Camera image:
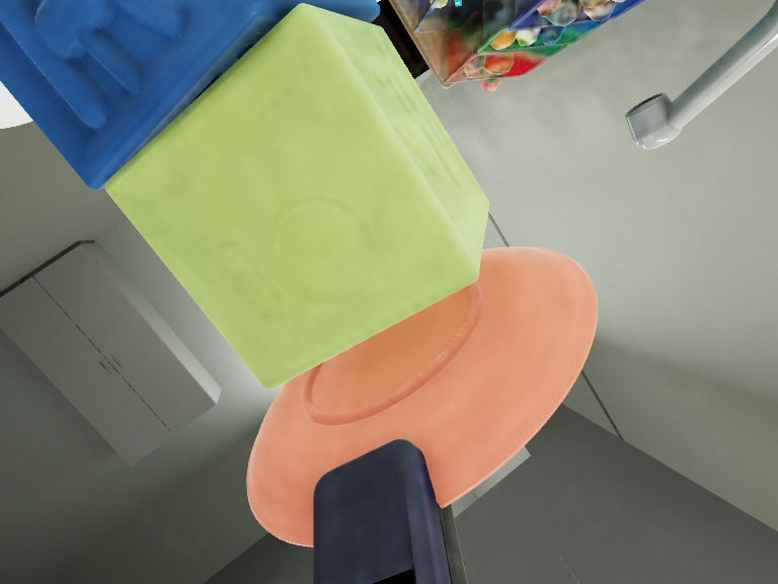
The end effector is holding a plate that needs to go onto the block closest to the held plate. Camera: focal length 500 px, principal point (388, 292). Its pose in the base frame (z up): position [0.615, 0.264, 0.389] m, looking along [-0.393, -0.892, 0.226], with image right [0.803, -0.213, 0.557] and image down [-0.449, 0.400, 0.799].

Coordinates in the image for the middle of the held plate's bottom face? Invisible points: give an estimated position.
(385, 338)
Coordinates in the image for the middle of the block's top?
(391, 290)
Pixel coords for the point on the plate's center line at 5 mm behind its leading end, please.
(396, 353)
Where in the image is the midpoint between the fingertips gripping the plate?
(379, 467)
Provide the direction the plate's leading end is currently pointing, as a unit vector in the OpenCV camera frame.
[-0.54, -0.77, -0.34]
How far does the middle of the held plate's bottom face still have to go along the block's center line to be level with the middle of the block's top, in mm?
10 mm
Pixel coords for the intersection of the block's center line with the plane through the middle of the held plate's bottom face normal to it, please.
(413, 322)
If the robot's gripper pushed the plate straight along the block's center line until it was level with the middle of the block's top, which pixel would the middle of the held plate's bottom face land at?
(363, 307)
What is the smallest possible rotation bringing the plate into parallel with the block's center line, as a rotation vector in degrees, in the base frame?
[-6, 2, 0]
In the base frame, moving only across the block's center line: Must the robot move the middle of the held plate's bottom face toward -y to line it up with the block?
Yes
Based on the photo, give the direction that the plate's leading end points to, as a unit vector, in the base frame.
[0.04, 0.11, -0.99]
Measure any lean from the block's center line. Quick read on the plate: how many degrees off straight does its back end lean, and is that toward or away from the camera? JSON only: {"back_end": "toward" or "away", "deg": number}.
{"back_end": "away", "deg": 7}
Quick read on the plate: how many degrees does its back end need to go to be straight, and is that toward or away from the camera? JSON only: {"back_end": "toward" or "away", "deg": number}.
{"back_end": "toward", "deg": 7}
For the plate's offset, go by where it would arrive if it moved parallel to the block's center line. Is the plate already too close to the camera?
No
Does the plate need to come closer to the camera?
Yes.
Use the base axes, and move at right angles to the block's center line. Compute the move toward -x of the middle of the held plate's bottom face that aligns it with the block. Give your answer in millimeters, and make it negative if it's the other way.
-8
